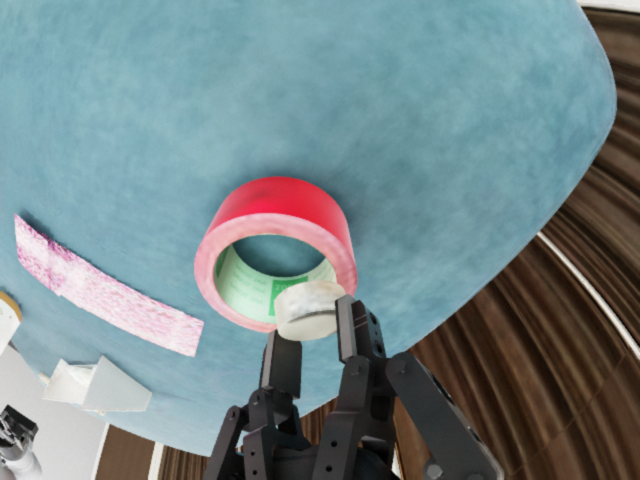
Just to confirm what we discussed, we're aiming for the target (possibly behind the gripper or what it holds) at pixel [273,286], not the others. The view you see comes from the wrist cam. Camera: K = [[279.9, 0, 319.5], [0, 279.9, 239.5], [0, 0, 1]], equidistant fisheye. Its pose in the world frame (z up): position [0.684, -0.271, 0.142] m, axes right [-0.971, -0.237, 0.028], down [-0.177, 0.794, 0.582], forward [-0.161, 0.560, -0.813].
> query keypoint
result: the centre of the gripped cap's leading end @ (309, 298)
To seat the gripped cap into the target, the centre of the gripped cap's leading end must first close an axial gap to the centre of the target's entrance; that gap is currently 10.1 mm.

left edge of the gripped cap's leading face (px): (273, 302)
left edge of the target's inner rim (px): (212, 280)
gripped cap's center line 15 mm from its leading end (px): (314, 322)
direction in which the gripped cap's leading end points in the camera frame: [-0.20, -0.76, 0.62]
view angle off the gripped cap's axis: 63.1°
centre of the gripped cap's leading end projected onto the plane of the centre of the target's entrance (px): (309, 286)
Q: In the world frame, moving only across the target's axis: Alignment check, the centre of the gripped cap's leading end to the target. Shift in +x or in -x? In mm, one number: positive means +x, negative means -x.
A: 20.6
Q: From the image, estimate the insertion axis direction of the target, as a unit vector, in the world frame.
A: [0.00, 0.00, -1.00]
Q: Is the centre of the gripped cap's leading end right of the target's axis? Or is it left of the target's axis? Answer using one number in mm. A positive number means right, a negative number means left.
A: 21.1
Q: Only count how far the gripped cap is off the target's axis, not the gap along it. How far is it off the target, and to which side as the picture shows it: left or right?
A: 21.1 mm to the right
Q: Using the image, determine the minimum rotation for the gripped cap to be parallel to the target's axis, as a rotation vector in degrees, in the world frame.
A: [12, 14, 0]
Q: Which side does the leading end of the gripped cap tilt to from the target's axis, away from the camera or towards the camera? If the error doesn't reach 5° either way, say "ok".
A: towards
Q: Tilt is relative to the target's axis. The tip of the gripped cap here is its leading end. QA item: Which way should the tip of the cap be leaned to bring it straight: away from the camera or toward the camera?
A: The tip should be leaned 14.0° away from the camera.
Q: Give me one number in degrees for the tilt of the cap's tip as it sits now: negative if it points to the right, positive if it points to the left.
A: +11.9°
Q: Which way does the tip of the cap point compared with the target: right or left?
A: Left
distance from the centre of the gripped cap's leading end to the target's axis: 21.2 mm
